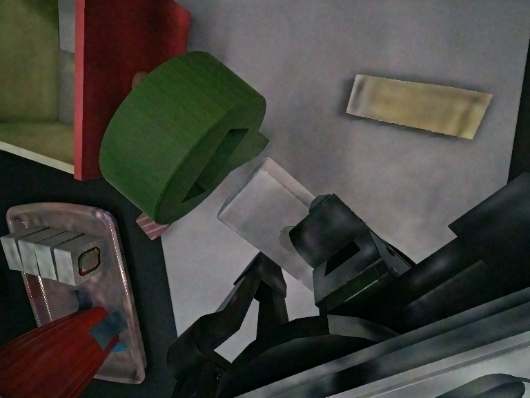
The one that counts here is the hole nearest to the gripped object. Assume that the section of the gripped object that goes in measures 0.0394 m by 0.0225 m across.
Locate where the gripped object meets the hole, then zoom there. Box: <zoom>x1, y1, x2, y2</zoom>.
<zoom>140, 100, 310, 270</zoom>
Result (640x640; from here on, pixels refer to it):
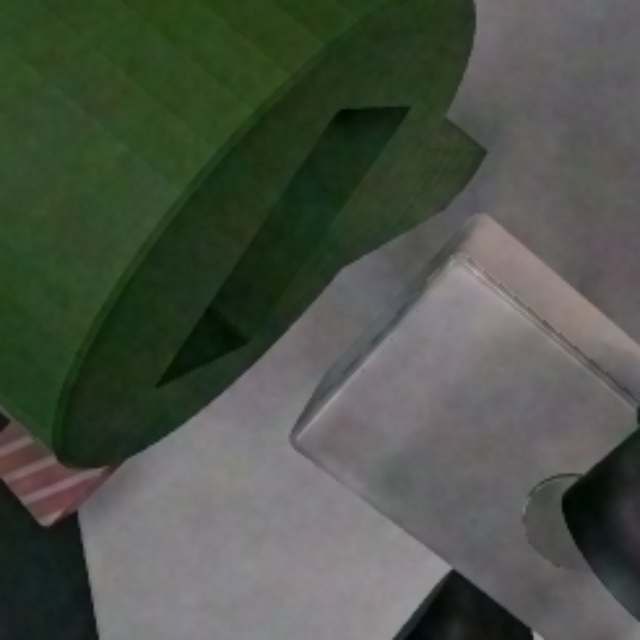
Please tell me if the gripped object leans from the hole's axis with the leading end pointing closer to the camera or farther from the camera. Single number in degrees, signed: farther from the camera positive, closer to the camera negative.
-13
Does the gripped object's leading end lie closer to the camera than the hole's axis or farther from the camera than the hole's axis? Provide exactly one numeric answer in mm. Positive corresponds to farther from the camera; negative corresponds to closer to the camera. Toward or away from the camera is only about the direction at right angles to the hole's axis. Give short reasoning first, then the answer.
Leading end at (380, 319), hole at (287, 243)
Gap along the axis ≈ 13.4 mm
Pushed straight in, it lands at (309, 260)
Its miss has a component of 28.5 px farther from the camera
Scale that way ≈ 1.75 px/mm
Offset = 28.5 / 1.75 = 16.3 mm
So: 16.3
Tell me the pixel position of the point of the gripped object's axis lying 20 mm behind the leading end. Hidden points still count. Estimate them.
(483, 405)
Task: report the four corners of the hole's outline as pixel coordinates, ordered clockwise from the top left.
(337, 109), (414, 104), (249, 342), (151, 391)
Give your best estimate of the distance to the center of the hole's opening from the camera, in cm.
13.9 cm
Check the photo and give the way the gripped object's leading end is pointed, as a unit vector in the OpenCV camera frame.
[-0.76, -0.63, -0.19]
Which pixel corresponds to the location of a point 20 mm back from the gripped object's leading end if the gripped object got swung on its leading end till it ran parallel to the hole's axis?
(485, 408)
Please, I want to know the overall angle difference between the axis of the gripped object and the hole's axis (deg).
13
